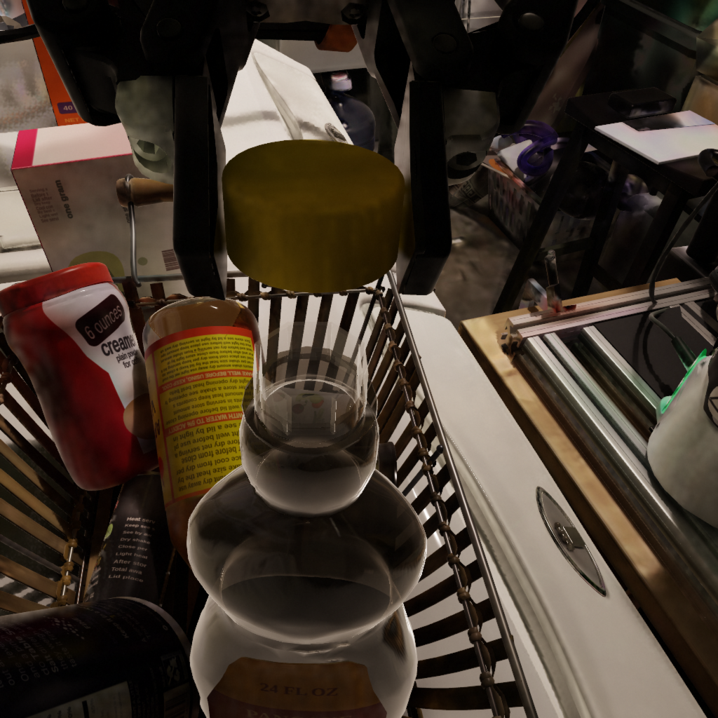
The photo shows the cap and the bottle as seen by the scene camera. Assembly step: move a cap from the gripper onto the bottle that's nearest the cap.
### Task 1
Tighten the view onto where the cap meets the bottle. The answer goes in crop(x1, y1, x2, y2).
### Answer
crop(60, 130, 420, 490)
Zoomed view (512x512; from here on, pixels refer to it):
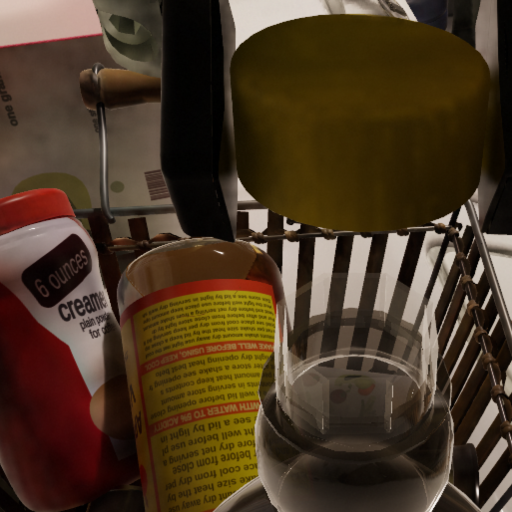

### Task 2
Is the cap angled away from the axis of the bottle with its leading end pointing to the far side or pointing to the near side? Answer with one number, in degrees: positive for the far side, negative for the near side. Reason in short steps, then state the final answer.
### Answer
If it were straight, the cap would be seen about 56° from end-on
It's seen about 61° from end-on
Its top leans 61 - 56 = 5° to the far side, so its leading end points to the near side
Final answer: -5

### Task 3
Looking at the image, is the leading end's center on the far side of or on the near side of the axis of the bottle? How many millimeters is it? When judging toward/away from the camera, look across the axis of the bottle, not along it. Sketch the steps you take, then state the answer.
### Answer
Leading end at (359, 166), bottle at (356, 324)
Gap along the axis ≈ 32.8 mm
Pushed straight on, it lands at (359, 330)
Its miss has a component of 6.5 px to the near side
Scale that way ≈ 4.14 px/mm
Offset = 6.5 / 4.14 = 1.6 mm
Final answer: 1.6 mm to the near side
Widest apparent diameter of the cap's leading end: 243 px
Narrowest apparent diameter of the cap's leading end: 120 px
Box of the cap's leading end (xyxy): [236, 112, 480, 233]
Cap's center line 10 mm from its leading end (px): (360, 101)
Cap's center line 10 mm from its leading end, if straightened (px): (360, 104)
